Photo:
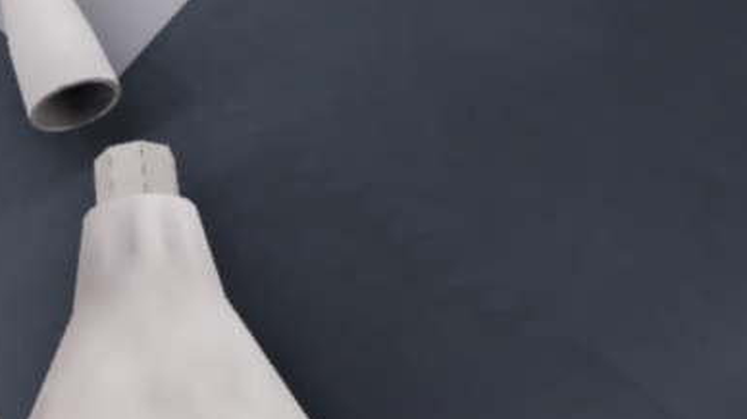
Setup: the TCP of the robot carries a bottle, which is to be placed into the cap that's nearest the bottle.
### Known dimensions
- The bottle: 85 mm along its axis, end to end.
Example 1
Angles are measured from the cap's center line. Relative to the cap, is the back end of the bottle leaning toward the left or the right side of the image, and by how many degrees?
Toward the left side, 16 degrees

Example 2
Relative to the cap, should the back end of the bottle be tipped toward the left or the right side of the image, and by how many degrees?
Toward the right side, 16 degrees

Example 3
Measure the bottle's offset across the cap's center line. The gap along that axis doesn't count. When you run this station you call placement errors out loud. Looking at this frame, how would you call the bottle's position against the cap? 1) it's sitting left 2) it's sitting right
2

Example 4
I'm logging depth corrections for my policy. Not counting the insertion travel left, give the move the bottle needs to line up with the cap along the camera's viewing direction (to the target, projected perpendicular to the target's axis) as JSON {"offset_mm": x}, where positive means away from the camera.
{"offset_mm": 4}

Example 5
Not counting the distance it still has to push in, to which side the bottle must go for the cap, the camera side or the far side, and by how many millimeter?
To the far side, 4 mm.

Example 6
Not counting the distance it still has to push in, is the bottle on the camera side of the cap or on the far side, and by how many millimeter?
On the camera side, 4 mm.

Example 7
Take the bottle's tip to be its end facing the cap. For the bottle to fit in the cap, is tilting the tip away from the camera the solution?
No

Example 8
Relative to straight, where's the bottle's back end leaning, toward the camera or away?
It's leaning toward the camera.

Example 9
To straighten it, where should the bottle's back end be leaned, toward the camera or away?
It should be leaned away from the camera.
